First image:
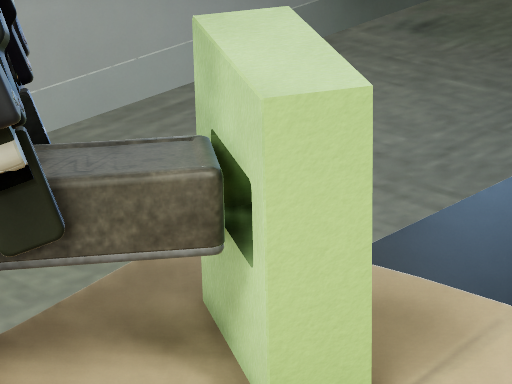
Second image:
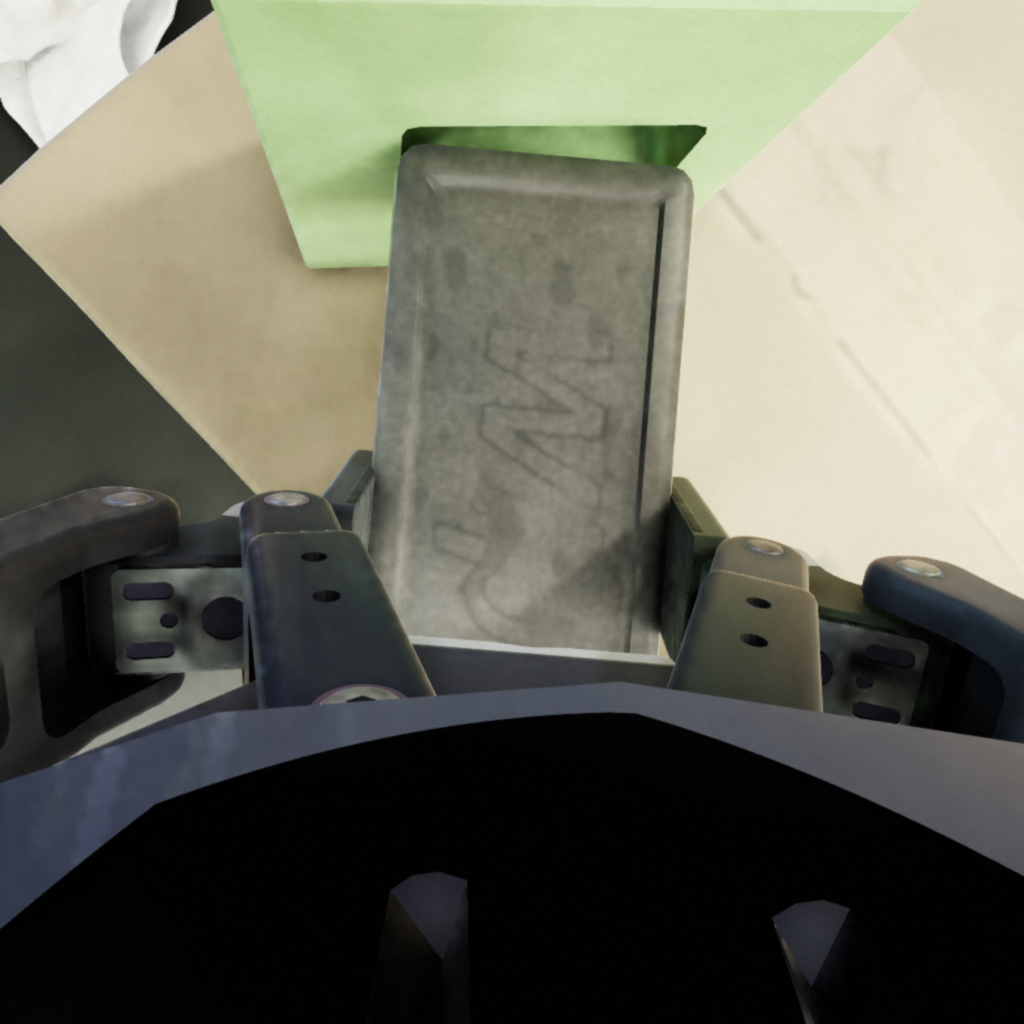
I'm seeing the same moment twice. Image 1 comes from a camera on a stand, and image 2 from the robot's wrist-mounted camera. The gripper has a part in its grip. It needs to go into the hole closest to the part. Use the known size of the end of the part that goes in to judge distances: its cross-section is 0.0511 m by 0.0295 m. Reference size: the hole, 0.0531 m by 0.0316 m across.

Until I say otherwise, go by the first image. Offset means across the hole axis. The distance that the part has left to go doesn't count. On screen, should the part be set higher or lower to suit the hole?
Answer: lower
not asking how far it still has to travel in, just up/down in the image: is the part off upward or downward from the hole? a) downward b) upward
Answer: b
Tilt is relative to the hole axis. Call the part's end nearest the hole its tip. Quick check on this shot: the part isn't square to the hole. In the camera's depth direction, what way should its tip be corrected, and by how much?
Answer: Away from the camera, 8°
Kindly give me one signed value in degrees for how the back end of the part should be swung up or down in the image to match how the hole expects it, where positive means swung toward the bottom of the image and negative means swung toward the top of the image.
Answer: +4°
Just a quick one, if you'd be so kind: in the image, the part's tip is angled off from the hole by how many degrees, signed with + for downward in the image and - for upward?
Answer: +4°
